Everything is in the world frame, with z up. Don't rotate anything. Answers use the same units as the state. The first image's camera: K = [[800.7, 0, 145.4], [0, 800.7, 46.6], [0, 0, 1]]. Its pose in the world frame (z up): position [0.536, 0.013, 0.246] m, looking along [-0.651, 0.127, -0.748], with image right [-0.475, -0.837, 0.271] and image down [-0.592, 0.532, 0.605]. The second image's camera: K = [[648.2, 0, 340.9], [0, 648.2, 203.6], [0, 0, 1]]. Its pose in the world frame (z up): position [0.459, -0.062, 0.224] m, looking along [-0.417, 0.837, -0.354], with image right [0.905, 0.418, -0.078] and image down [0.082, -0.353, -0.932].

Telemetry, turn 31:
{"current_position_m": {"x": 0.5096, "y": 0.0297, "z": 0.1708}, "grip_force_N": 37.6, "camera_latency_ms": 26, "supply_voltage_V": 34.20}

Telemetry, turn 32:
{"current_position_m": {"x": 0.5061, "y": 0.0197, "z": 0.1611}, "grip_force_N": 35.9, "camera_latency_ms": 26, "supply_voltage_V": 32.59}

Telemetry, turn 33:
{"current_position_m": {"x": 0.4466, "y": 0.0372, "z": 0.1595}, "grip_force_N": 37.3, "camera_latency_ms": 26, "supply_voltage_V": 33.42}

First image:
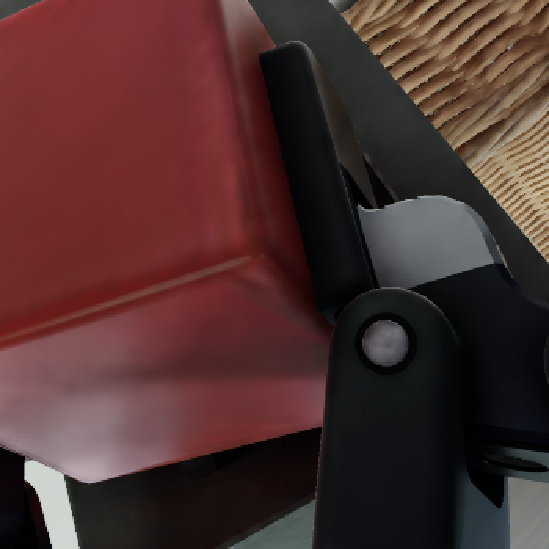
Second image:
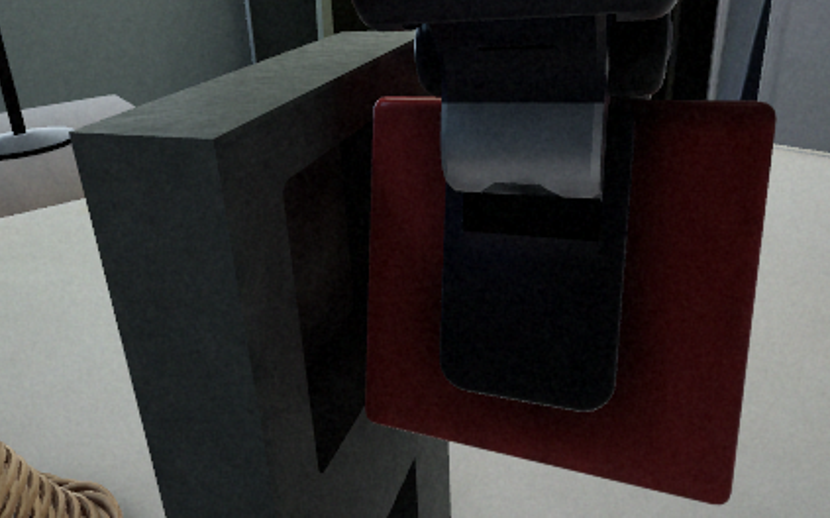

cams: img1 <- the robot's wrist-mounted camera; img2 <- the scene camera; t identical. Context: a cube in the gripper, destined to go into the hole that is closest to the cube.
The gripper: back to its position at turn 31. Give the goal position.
{"x": 0.5096, "y": 0.0297, "z": 0.1708}

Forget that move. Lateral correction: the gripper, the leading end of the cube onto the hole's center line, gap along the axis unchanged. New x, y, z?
{"x": 0.4466, "y": 0.0292, "z": 0.1563}

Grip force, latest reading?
37.3 N
